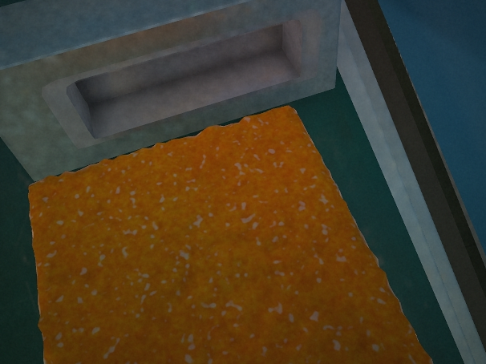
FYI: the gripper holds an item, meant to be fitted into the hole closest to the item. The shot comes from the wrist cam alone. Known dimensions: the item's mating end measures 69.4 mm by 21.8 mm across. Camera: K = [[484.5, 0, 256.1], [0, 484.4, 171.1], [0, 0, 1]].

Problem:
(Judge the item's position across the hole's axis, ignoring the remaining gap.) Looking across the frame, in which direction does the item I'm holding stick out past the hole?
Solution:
To the left.
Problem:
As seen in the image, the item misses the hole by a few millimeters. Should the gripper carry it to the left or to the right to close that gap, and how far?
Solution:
To the right, 13.5 mm
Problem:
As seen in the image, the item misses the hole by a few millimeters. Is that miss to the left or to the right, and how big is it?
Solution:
To the left, 13.5 mm
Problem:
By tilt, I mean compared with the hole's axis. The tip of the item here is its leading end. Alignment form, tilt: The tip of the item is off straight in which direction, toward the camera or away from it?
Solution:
The tip is off straight by 3.4° toward the camera.
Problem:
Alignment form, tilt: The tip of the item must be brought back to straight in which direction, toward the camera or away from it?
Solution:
The tip must be brought back 3.4° away from the camera.
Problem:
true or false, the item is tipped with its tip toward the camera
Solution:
true
